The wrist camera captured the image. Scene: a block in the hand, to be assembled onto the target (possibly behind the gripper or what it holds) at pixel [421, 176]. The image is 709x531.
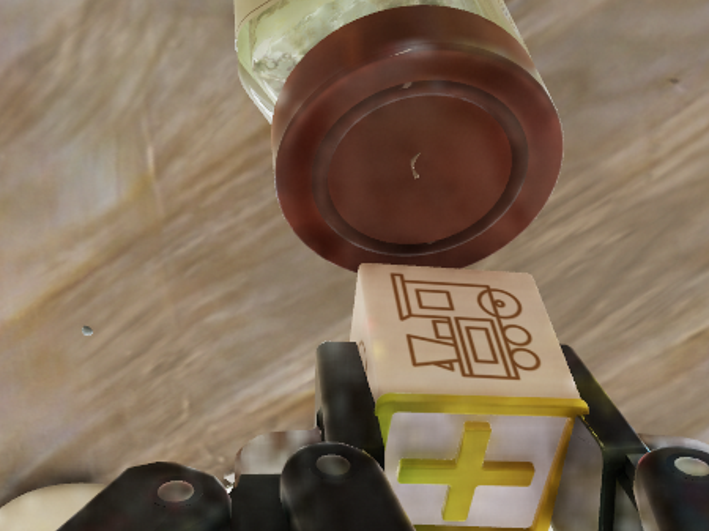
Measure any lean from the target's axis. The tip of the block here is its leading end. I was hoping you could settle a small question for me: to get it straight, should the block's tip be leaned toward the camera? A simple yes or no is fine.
Yes
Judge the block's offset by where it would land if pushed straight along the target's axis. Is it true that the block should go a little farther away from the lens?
No
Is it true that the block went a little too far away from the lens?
Yes
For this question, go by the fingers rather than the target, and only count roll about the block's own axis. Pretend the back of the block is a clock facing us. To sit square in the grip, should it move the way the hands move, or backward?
It should move backward, 2°.
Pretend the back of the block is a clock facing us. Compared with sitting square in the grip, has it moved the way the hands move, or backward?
It has moved the way the hands move, 2°.
